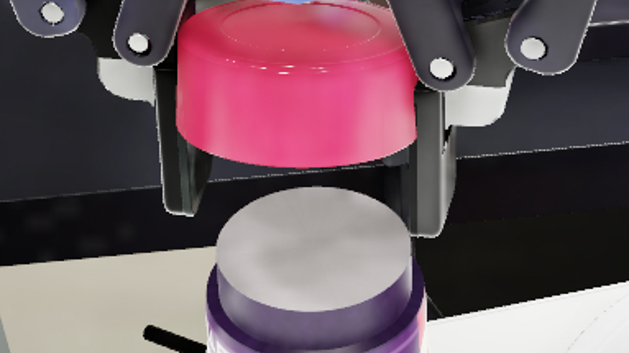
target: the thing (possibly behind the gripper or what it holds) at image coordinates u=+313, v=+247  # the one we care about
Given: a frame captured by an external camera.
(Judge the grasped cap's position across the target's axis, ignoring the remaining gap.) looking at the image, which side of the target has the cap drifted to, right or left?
left

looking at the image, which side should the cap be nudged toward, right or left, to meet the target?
right

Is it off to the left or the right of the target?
left

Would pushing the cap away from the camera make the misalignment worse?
No

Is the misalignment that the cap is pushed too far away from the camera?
No

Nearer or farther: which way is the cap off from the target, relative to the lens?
Nearer

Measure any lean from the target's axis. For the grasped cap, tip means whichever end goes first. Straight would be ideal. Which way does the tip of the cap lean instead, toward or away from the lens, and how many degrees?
Toward the lens, 16°

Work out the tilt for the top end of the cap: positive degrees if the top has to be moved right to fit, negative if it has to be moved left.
-3°
